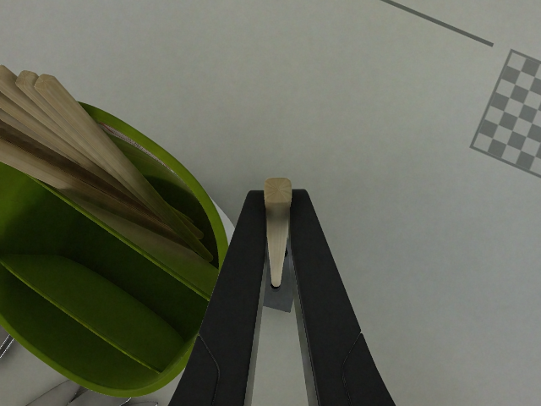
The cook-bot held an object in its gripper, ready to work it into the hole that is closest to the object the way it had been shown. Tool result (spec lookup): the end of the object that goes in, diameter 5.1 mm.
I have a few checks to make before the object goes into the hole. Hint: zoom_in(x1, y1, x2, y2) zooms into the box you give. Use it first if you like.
zoom_in(230, 240, 330, 340)
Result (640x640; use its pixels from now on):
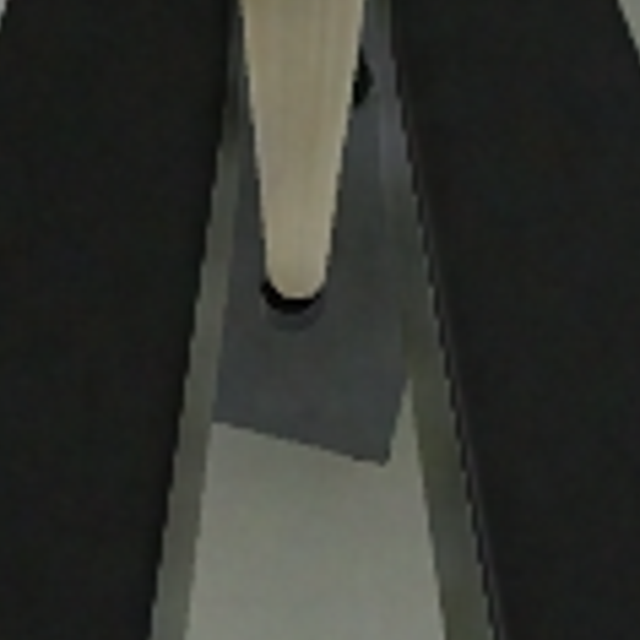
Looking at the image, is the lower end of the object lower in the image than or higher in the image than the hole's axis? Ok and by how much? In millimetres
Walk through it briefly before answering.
Leading end at [296, 270], hole at [291, 299]
Gap along the axis ≈ 4.6 mm
Pushed straight in, it lands at [296, 267]
Its miss has a component of 31.5 px up in the image
Scale that way ≈ 11.37 px/mm
Offset = 31.5 / 11.37 = 2.8 mm
=> 2.8 mm higher
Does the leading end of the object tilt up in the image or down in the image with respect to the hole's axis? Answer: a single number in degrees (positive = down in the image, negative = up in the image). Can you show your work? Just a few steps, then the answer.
Leading end at [296, 270]
50 mm back along its center line: [298, 205]
If it were straight, that would be at [301, 305]
The difference has a component of 100.0 px up in the image
At about 13.71 px/mm, that's 100.0 / 13.71 = 7.3 mm
Its back end leans asin(7.3 / 50) = 8° that way, so its leading end points down in the image
=> +8
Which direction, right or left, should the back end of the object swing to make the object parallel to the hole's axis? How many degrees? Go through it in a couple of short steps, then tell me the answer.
Leading end at [296, 270]
50 mm back along its center line: [298, 205]
If it were straight, that would be at [301, 305]
The difference has a component of 3.2 px left
At about 13.59 px/mm, that's 3.2 / 13.59 = 0.2 mm
Its back end leans asin(0.2 / 50) = 0° that way
=> 0 degrees
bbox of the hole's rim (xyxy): [258, 265, 325, 332]
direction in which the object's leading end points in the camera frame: [0.01, 0.24, 0.97]
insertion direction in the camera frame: [0.00, 0.09, 1.00]
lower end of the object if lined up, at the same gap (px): [292, 302]
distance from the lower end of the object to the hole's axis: 2.8 mm
